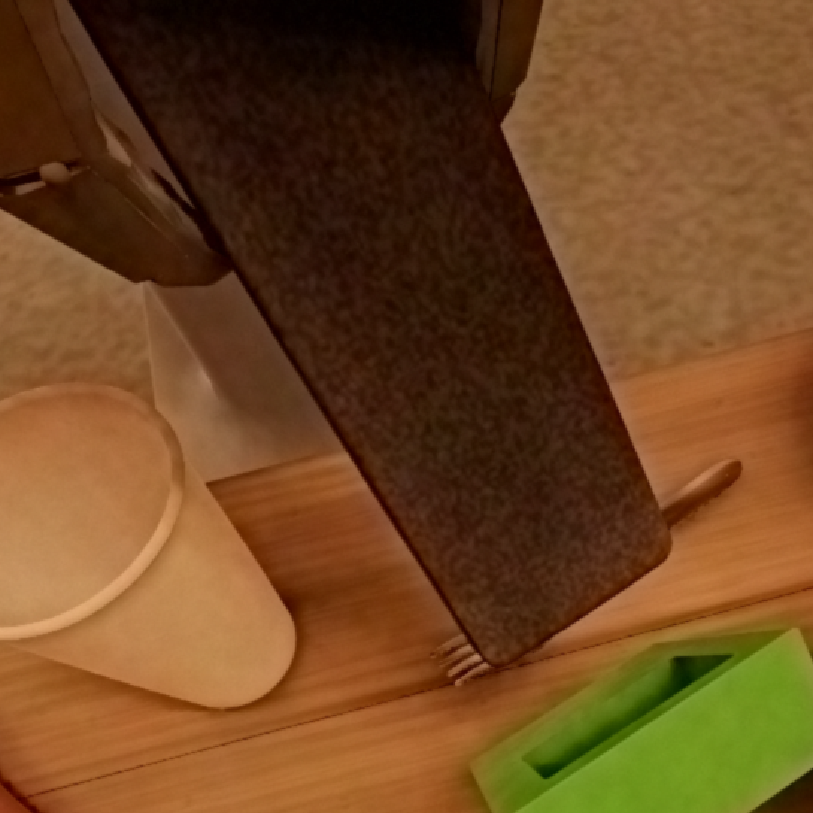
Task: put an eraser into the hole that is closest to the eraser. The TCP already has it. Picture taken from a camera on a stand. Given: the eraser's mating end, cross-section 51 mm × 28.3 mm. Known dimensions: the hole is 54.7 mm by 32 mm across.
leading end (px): (570, 614)
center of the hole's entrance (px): (618, 710)
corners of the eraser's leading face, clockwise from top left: (483, 658), (628, 565), (675, 560), (498, 674)
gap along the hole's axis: 27.5 mm
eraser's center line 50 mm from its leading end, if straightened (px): (460, 415)
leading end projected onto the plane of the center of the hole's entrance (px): (621, 707)
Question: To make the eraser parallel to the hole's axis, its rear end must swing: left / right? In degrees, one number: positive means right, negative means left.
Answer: -1
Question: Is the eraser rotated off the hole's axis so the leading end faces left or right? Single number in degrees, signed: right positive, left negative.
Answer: -1
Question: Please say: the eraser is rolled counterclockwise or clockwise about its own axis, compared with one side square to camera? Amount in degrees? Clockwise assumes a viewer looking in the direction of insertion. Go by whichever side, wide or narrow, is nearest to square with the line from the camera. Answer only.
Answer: counterclockwise, 13°
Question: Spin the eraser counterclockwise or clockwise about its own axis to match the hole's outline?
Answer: counterclockwise
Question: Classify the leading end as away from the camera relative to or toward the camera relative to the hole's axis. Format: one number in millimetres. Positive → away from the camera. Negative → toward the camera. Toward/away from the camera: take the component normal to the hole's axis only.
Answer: +1.5
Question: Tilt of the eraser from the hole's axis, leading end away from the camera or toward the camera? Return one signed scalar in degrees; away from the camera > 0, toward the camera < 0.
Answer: +7
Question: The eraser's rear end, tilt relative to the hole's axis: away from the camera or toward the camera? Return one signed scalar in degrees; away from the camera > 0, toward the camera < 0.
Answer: -7
